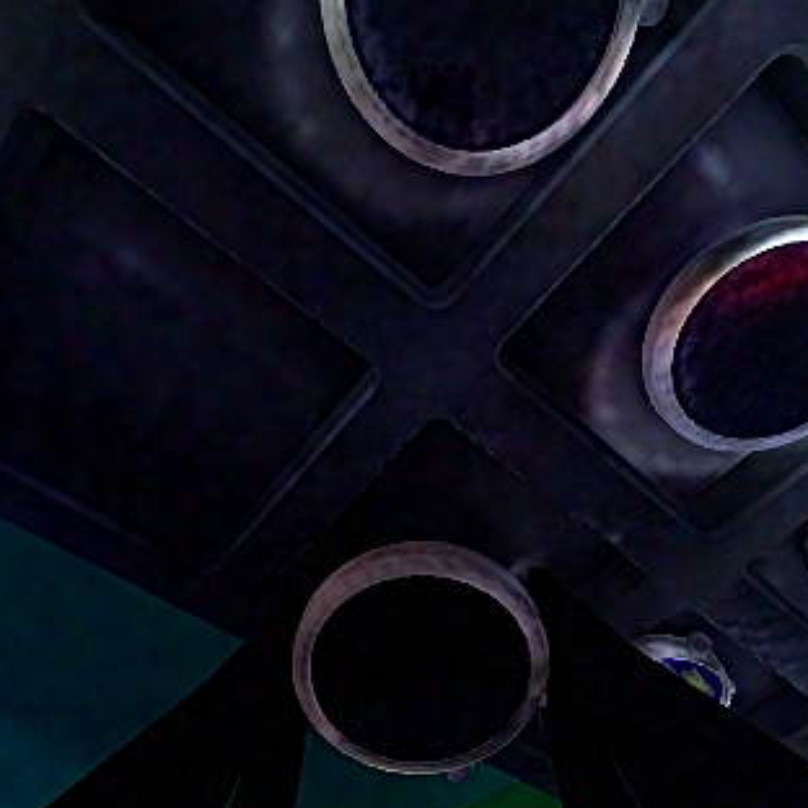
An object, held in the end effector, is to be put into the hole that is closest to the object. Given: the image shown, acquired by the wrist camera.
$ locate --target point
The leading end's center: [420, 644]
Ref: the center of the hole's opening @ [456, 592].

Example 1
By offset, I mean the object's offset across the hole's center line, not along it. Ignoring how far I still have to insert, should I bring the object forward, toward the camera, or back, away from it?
I should bring it back.
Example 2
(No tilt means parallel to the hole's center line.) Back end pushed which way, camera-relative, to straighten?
Away from the camera.
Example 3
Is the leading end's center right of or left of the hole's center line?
left
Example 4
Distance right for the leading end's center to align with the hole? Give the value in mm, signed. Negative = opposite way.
8
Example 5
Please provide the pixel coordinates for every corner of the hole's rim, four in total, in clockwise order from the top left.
[436, 411], [658, 580], [469, 719], [253, 603]
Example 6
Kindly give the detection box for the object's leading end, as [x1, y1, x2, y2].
[302, 537, 538, 740]
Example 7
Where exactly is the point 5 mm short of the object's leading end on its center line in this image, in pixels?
[421, 663]
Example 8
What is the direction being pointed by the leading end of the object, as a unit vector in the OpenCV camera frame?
[-0.02, -0.25, 0.97]
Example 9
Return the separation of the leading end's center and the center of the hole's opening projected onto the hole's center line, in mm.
17 mm
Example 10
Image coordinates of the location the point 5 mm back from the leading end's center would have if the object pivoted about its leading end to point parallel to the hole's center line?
[421, 667]
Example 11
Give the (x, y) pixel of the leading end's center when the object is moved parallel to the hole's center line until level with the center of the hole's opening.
[419, 578]
